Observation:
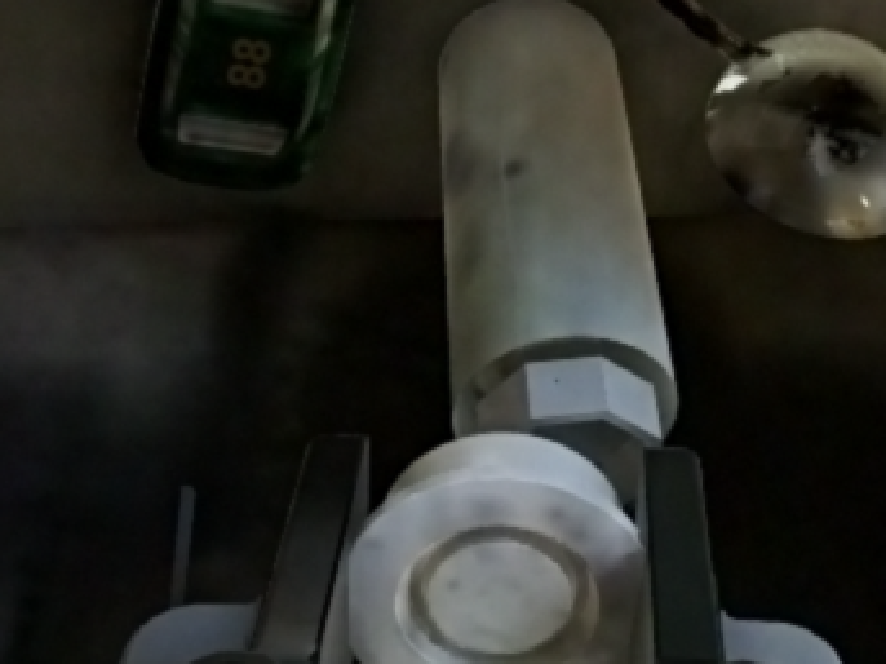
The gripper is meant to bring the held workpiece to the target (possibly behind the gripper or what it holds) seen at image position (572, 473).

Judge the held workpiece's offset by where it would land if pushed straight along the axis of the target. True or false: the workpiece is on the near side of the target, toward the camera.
False
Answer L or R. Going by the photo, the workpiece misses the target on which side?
L
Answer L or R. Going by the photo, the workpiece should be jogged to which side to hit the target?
R
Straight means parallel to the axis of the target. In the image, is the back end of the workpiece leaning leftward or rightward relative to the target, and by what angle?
Leftward, 4.7°
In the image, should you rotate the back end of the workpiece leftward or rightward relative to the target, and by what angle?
Rightward, 4.7°
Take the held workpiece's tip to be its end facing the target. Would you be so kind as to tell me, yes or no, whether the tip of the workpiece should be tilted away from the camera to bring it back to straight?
No
